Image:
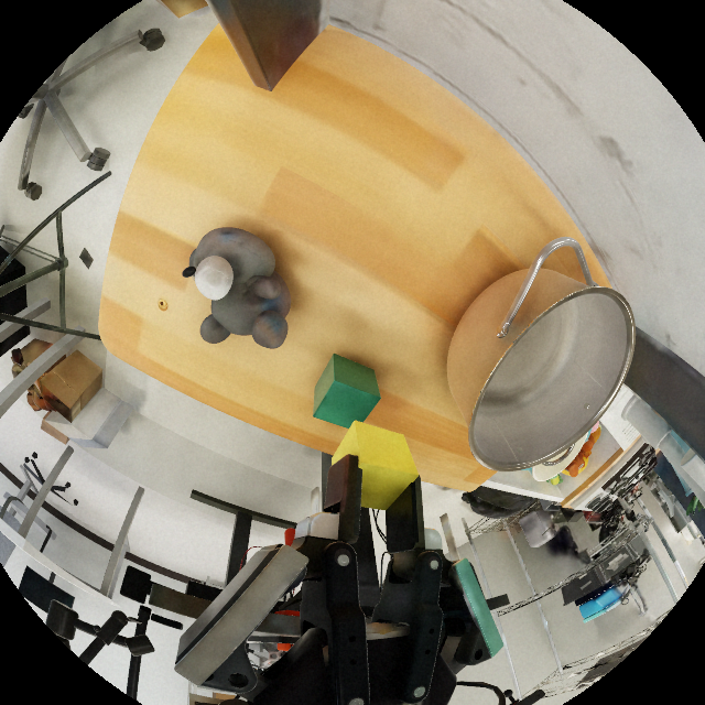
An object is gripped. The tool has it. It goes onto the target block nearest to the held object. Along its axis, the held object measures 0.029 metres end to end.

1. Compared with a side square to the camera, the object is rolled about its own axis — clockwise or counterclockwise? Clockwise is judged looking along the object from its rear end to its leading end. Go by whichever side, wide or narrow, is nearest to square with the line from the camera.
Clockwise
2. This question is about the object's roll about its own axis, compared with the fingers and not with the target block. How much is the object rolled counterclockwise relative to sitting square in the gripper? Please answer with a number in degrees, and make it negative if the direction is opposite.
2
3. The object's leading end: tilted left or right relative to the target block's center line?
Left
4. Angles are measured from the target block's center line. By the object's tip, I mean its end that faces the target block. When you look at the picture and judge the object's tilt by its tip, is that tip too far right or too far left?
The tip is too far left.
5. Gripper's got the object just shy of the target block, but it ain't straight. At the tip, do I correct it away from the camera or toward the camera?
Toward
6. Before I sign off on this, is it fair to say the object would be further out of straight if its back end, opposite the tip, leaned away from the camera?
No
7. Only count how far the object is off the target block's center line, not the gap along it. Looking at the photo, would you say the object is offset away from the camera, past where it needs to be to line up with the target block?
Yes
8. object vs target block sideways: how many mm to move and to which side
9 mm, left
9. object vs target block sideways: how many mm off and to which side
9 mm, right
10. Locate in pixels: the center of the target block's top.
(346, 408)
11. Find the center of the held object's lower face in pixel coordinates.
(367, 447)
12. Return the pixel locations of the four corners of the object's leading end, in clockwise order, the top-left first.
(354, 419), (404, 434), (378, 470), (330, 458)
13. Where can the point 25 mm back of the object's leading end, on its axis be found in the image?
(374, 483)
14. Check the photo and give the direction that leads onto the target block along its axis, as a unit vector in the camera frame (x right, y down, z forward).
[-0.07, -0.50, 0.86]
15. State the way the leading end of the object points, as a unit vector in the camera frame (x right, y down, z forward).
[-0.10, -0.40, 0.91]
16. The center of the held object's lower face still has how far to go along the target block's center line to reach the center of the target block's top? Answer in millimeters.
23 mm
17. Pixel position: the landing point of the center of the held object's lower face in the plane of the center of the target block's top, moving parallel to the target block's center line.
(362, 417)
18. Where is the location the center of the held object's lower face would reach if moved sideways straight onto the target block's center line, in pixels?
(349, 438)
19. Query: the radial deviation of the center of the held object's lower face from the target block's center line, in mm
12 mm
